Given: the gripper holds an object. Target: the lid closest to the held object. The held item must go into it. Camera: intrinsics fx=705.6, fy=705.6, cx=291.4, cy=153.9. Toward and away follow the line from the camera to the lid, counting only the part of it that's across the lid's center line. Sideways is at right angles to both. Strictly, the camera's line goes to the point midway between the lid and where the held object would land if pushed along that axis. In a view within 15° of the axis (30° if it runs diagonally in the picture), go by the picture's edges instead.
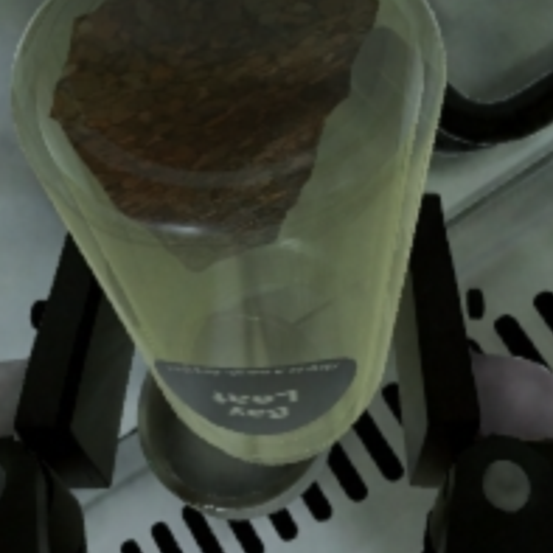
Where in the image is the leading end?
(275, 363)
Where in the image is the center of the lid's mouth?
(233, 400)
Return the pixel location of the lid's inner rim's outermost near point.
(274, 484)
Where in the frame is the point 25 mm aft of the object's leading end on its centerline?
(267, 313)
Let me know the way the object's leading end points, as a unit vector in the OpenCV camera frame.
[0.04, 0.58, 0.81]
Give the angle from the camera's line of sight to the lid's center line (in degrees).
19
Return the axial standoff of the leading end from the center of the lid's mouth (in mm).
17.0
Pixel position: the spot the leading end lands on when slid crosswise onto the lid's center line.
(217, 376)
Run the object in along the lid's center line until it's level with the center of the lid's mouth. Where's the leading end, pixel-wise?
(285, 389)
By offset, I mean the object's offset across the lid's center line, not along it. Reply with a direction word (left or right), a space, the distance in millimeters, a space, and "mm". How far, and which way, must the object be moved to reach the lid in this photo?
left 11.2 mm
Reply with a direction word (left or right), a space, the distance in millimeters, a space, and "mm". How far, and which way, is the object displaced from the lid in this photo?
right 11.2 mm
